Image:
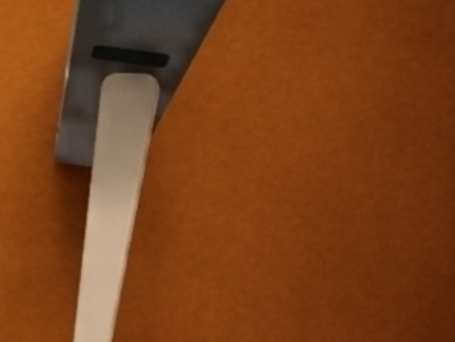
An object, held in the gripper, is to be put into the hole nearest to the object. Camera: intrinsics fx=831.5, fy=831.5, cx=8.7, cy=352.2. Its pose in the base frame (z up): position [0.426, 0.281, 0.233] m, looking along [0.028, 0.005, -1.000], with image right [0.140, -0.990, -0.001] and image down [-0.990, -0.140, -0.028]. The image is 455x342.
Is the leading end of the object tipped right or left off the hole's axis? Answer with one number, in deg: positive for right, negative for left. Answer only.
1
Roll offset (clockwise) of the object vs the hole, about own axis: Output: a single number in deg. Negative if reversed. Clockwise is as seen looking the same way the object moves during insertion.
-17
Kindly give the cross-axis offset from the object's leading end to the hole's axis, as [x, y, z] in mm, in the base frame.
[0.0, 0.5, -4.5]
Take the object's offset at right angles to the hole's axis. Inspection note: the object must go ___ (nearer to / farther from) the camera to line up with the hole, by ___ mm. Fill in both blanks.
Farther from, 4.4 mm
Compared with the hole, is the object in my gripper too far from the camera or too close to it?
It's too close to the camera.
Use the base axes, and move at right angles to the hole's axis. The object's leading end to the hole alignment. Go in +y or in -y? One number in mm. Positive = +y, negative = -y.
0.5
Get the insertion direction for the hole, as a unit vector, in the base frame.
[1.00, 0.00, 0.00]
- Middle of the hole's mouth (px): x=130, y=56
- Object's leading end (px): x=132, y=75
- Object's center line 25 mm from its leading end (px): x=114, y=194
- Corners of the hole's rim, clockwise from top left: x=93, y=44, x=171, y=54, x=165, y=68, x=90, y=58
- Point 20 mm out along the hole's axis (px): x=117, y=149
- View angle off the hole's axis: 68°
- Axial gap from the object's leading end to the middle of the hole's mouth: 5.6 mm
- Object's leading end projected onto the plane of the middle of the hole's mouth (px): x=135, y=48
